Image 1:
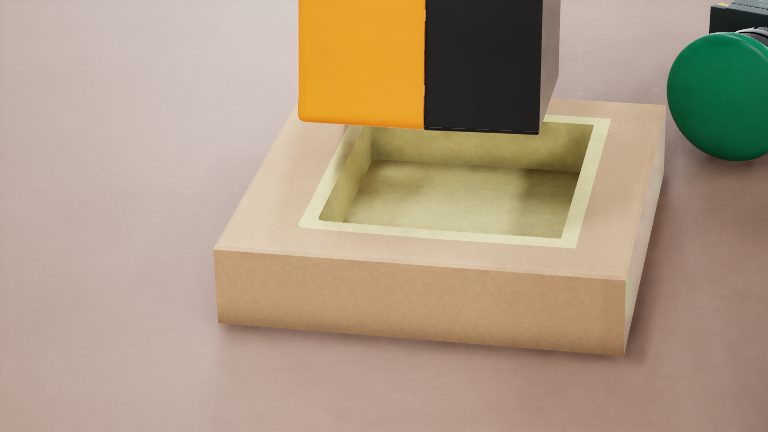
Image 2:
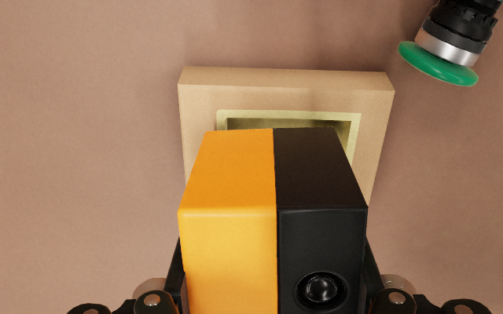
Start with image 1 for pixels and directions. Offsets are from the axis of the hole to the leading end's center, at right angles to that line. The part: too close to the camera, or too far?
Too far
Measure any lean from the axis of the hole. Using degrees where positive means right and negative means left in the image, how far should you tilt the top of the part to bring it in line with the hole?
-2°
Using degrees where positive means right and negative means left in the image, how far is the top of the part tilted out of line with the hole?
2°
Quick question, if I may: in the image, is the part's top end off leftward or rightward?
It is off 2° rightward.
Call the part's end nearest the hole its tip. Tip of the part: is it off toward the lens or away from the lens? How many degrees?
Toward the lens, 11°
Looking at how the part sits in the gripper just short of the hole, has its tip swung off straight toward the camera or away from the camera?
Its tip has swung 11° toward the camera.
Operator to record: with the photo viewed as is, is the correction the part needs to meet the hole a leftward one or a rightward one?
Rightward
